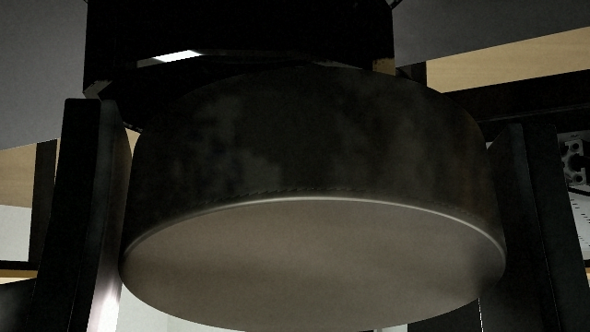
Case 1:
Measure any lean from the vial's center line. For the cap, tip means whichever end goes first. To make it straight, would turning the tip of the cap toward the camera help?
Yes
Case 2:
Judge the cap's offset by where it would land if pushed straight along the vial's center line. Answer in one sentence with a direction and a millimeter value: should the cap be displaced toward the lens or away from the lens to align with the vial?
It should be displaced 1 mm toward the lens.
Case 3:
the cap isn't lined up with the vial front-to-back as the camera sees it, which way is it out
back, away from the camera
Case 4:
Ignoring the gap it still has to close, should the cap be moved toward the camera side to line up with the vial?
Yes
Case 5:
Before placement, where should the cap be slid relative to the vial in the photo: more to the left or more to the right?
It should be slid more to the left.
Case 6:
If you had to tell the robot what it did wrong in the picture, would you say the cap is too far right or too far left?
I'd say it's too far right.
